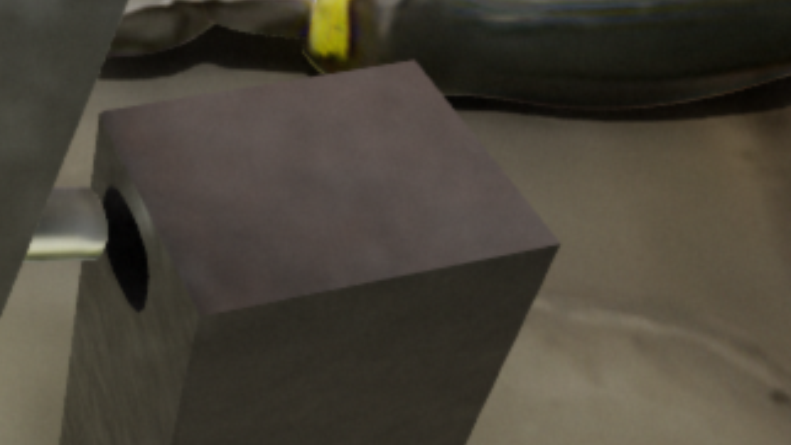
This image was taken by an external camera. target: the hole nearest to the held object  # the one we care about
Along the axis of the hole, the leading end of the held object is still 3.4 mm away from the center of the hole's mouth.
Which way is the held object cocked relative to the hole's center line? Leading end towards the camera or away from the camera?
Away
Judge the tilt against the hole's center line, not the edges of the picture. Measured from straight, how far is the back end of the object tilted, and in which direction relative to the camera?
5°, toward the camera
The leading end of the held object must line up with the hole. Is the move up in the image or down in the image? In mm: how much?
Down, 3.1 mm
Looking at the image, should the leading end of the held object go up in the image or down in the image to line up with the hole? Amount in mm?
Down, 3.1 mm
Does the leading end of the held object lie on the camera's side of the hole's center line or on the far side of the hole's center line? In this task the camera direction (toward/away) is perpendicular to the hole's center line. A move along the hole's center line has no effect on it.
Camera's side
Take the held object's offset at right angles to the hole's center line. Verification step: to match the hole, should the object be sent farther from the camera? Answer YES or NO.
YES
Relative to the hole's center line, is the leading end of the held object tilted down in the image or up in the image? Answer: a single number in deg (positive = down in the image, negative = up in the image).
8
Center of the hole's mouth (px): (124, 248)
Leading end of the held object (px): (95, 222)
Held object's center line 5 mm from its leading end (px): (49, 224)
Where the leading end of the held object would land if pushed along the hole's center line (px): (126, 216)
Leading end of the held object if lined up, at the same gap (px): (93, 253)
